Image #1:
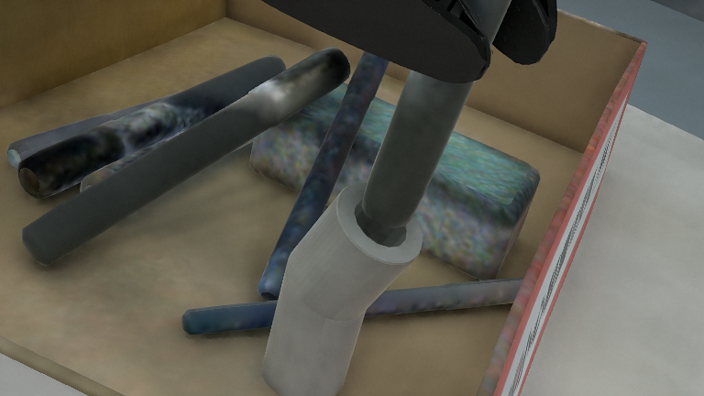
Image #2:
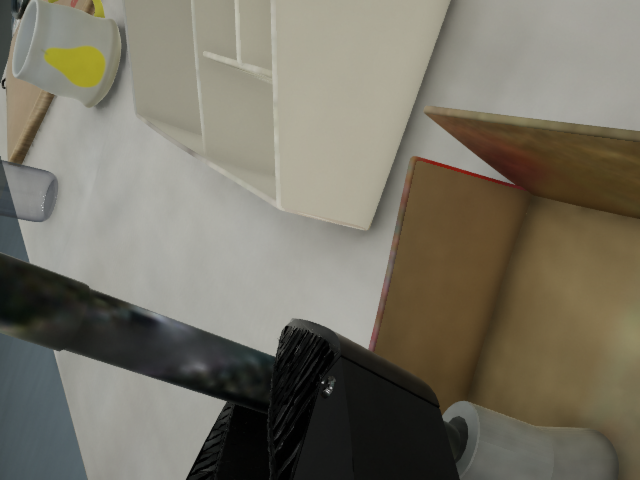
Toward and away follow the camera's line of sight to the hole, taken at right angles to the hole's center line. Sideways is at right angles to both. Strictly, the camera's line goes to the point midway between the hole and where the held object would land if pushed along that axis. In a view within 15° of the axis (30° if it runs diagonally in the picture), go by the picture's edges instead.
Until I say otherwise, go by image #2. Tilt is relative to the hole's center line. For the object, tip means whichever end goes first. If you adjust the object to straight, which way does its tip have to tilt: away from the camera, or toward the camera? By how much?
Toward the camera, 15 degrees

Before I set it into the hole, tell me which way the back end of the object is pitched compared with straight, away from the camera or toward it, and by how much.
Toward the camera by 15°

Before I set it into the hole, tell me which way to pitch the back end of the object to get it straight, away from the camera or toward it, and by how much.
Away from the camera by 15°

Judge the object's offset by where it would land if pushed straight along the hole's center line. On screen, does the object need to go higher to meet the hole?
Yes

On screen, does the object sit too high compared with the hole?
No

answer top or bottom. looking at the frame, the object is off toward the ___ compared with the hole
bottom
